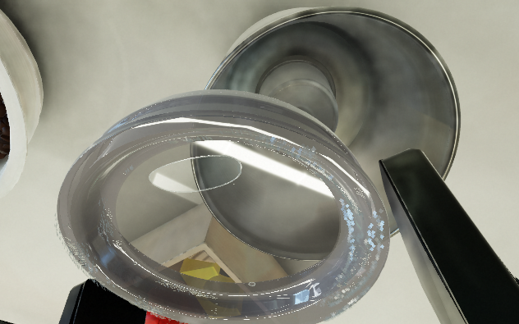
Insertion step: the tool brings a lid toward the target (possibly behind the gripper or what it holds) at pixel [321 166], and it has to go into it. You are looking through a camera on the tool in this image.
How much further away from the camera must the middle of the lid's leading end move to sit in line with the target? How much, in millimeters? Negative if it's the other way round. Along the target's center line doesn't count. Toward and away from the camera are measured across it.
-9.7
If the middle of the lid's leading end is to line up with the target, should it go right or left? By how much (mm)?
right, 27.2 mm
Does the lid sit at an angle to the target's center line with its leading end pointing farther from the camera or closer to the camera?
closer
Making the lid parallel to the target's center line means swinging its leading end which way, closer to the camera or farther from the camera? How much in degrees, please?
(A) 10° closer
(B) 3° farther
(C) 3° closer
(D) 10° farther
D
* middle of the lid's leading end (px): (232, 217)
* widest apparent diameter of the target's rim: 267 px
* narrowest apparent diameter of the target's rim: 233 px
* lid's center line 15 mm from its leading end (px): (227, 261)
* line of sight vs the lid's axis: 46°
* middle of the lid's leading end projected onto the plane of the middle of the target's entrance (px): (236, 199)
